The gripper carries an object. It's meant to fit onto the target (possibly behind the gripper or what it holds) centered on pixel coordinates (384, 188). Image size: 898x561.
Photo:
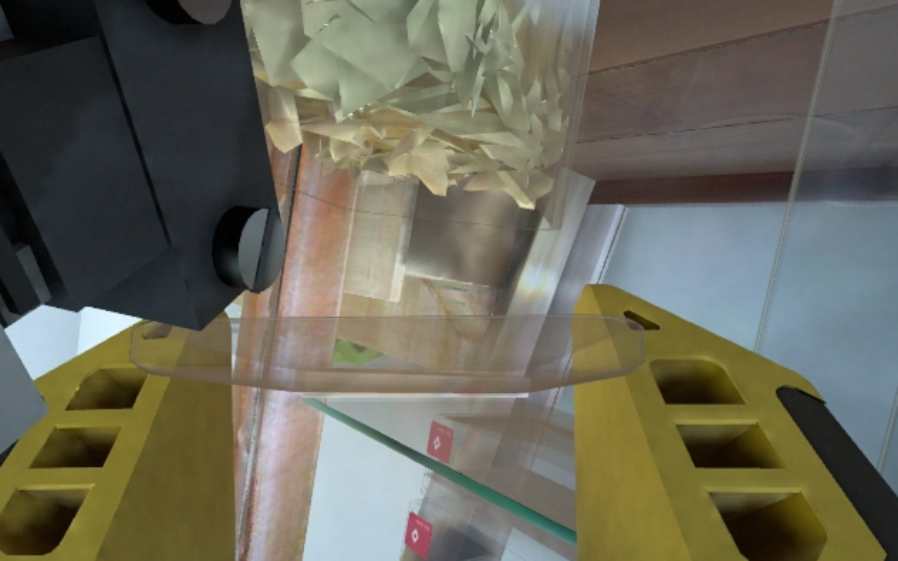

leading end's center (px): (396, 354)
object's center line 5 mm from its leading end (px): (396, 379)
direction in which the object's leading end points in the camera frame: [0.01, -0.99, 0.12]
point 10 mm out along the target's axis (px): (377, 235)
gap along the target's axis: 33 mm
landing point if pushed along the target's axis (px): (425, 183)

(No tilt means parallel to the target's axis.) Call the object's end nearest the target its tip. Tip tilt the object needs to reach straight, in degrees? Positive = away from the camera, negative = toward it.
-13°

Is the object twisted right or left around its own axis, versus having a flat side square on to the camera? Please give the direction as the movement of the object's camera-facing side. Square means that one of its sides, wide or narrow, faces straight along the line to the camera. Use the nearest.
left

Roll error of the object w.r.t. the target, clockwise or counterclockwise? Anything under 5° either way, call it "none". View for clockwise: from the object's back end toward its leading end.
clockwise

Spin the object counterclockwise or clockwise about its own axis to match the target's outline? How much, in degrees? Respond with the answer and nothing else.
counterclockwise, 17°

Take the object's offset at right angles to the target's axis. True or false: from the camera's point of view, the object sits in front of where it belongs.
True

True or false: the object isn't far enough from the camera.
True

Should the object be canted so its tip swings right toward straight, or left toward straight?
Right

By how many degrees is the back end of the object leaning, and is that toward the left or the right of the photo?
9°, toward the right.
